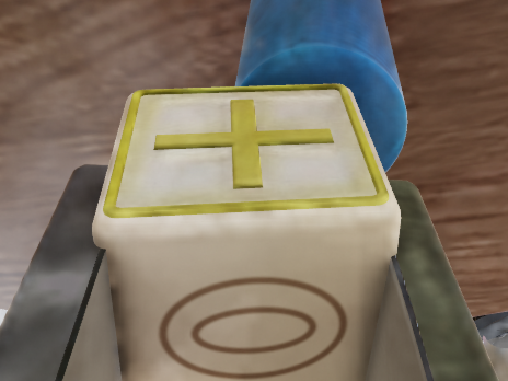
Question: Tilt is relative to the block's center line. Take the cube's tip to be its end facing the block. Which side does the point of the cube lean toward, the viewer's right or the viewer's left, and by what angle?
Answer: The viewer's left, 4°

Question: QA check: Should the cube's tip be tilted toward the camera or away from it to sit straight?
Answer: The tip should be tilted 7° toward the camera.

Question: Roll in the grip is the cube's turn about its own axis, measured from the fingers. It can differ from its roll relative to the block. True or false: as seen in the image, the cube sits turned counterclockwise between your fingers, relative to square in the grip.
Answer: True

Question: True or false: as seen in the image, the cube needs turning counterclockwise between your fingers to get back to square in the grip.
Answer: False

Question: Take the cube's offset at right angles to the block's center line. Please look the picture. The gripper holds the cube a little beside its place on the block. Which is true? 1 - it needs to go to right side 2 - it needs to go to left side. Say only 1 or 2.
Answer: 1

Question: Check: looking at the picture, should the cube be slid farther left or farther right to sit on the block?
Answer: Farther right

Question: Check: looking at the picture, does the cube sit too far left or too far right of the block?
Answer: Too far left
